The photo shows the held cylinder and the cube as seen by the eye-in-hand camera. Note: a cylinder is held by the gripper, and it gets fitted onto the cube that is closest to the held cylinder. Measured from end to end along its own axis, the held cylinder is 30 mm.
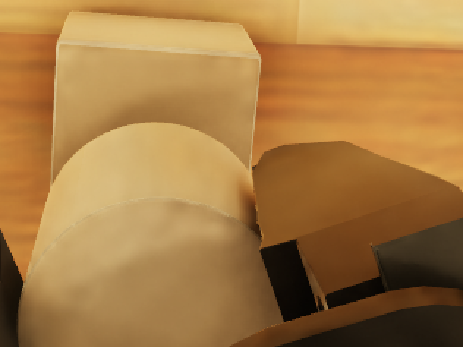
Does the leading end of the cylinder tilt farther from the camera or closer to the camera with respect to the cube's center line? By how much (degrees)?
0°

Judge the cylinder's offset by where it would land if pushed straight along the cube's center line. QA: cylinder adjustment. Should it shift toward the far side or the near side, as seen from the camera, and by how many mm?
Near side, 5.8 mm

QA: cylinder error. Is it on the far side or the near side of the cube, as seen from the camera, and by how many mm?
Far side, 5.8 mm

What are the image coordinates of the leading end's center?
(154, 227)

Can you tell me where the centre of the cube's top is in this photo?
(153, 145)

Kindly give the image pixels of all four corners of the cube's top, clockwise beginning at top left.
(55, 39), (263, 55), (244, 242), (47, 232)

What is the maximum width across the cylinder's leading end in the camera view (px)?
220 px

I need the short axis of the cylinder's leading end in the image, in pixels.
204 px

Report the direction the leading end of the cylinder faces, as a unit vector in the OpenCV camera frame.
[-0.10, -0.30, 0.95]

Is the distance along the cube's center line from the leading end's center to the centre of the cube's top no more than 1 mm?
no

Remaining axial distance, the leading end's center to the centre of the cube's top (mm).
19.5 mm

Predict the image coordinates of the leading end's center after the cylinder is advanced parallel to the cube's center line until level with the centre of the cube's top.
(152, 182)

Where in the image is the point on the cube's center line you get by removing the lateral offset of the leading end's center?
(156, 185)
